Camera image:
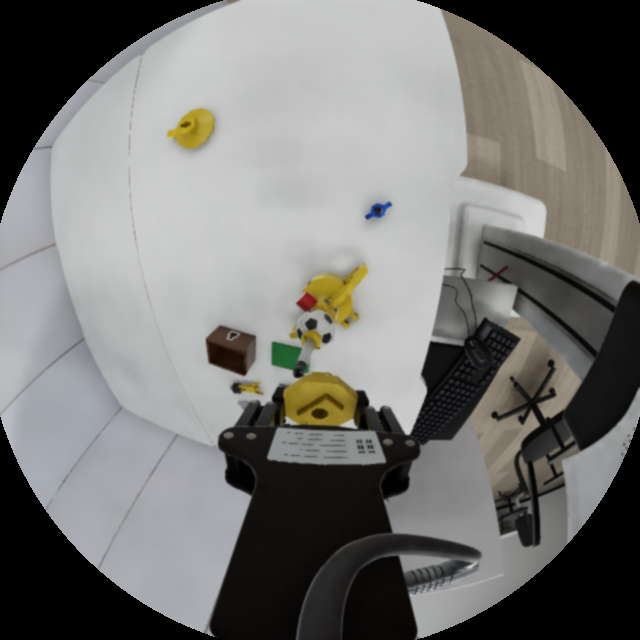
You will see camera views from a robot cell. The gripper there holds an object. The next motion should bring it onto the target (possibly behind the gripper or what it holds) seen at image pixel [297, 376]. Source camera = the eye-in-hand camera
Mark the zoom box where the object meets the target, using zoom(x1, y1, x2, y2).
zoom(270, 330, 380, 440)
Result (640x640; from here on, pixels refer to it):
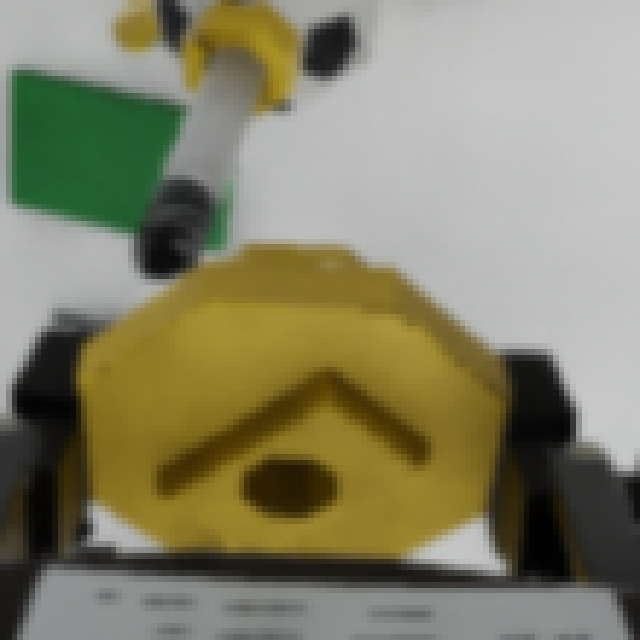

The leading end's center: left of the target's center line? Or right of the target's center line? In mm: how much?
20 mm right

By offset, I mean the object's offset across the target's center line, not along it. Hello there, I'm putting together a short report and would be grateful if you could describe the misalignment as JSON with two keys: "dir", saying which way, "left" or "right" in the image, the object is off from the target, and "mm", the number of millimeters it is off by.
{"dir": "right", "mm": 20}

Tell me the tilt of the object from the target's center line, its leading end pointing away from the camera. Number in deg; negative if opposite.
2.7

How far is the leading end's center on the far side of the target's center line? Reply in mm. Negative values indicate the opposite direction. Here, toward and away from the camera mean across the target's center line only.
-16

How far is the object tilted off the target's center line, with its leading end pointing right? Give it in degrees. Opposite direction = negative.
-8.6
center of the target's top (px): (160, 268)
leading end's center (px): (293, 327)
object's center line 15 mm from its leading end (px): (291, 413)
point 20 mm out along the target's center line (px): (122, 365)
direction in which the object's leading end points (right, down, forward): [0.02, -0.46, 0.89]
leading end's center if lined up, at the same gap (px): (125, 358)
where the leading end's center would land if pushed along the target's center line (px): (317, 233)
